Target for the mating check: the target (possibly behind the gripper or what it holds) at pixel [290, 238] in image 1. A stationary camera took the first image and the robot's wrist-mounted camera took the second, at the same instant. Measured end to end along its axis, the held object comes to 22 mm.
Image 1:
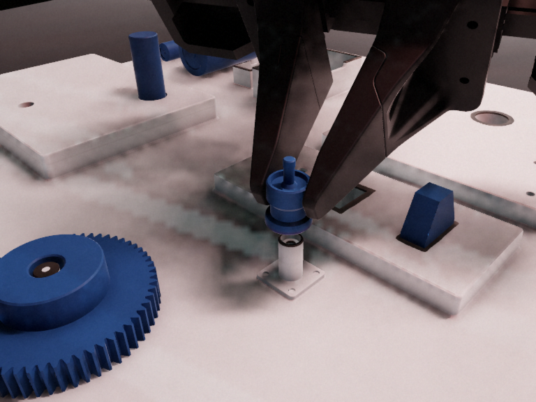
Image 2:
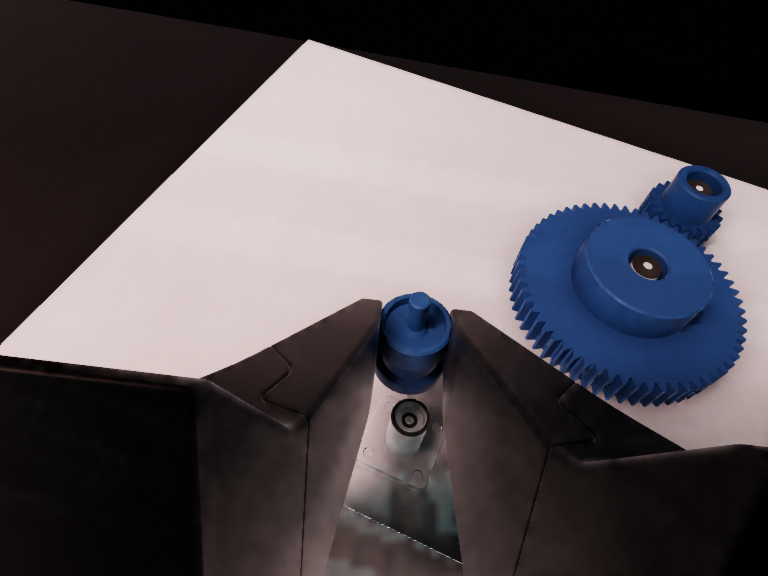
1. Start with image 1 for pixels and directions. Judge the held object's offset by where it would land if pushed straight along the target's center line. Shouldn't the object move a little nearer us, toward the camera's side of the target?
No
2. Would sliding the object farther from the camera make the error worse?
No
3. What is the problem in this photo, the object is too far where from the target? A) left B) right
A
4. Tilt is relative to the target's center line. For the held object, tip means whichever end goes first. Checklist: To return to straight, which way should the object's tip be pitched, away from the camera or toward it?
The tip should be pitched 3° toward the camera.
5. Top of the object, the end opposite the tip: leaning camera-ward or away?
Camera-ward
